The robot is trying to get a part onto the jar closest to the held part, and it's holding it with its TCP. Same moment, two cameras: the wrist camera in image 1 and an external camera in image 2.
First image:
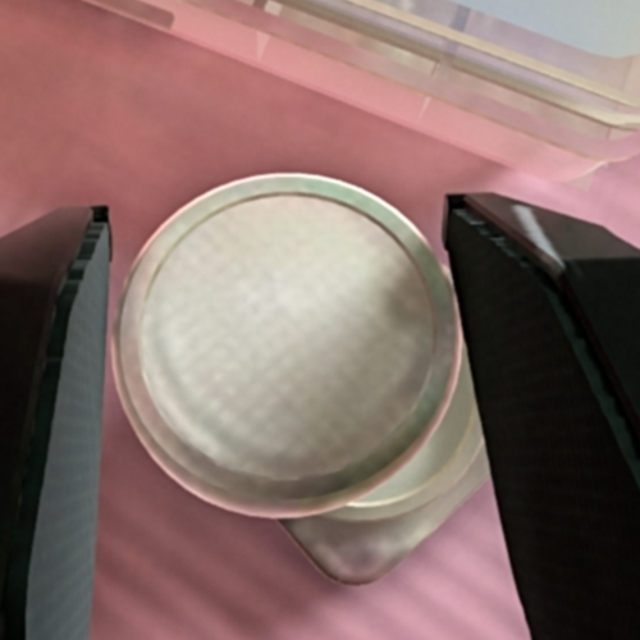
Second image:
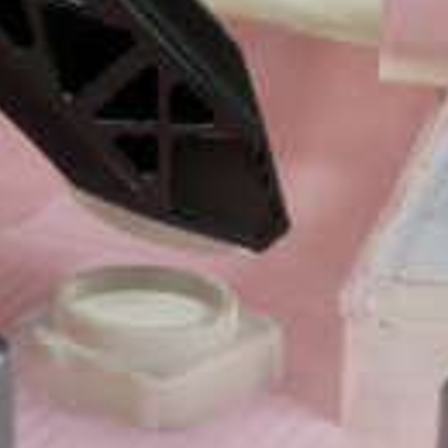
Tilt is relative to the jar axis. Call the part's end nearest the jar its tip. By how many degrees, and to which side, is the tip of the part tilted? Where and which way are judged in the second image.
13° to the left

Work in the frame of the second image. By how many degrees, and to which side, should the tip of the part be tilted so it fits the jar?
13° to the right

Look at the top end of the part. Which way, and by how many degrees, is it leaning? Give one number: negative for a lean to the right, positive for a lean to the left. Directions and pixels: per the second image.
-13°

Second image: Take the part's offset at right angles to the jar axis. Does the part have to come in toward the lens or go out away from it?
in

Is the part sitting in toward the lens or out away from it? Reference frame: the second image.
out

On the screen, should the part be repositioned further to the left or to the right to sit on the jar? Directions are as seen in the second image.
It should be repositioned further to the left.

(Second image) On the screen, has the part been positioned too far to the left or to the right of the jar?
It has been positioned too far to the right.
